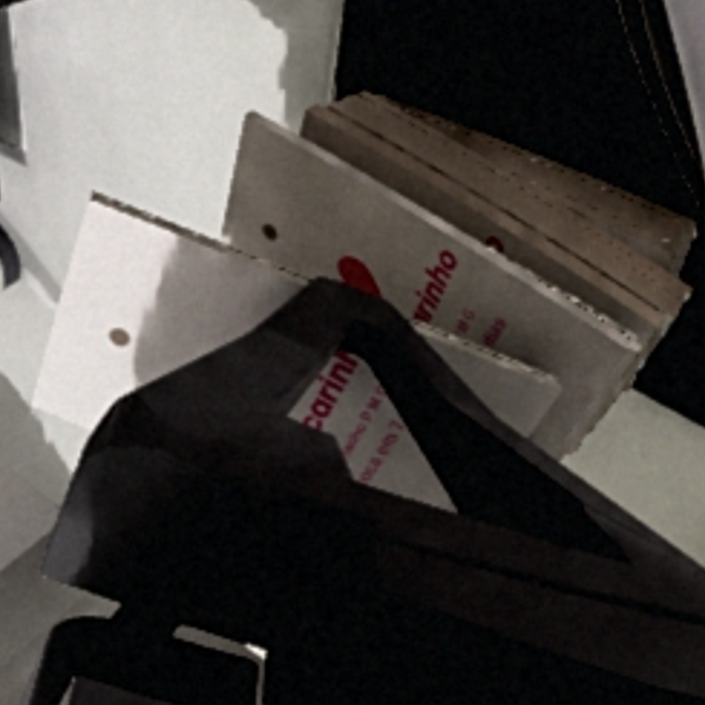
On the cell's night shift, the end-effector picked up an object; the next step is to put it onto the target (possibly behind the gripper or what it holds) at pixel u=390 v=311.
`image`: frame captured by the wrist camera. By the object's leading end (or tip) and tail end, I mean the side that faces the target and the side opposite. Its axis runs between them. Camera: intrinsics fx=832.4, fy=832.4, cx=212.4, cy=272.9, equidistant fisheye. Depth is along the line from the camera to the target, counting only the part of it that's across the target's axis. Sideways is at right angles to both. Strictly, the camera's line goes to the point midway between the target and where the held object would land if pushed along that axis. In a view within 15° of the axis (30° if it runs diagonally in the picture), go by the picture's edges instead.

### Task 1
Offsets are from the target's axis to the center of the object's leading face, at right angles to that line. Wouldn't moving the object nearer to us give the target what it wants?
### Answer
Yes
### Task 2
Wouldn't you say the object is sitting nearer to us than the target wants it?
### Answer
No
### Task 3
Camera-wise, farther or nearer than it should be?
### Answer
Farther
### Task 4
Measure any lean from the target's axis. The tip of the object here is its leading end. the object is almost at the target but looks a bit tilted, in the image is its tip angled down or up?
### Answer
its tip is angled up.
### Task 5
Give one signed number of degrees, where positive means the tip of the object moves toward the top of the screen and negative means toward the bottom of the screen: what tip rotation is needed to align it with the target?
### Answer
-21
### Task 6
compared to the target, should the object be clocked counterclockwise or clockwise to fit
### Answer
counterclockwise
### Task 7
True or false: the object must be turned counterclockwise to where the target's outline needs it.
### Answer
True
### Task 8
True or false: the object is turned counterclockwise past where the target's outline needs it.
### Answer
False
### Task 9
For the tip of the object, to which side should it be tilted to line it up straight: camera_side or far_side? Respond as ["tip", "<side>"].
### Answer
["tip", "camera_side"]
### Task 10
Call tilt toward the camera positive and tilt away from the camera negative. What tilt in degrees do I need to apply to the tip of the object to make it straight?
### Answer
+21°
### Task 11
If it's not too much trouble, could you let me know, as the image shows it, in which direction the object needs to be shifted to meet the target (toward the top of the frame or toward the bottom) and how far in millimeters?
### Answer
Toward the bottom of the frame, 3 mm
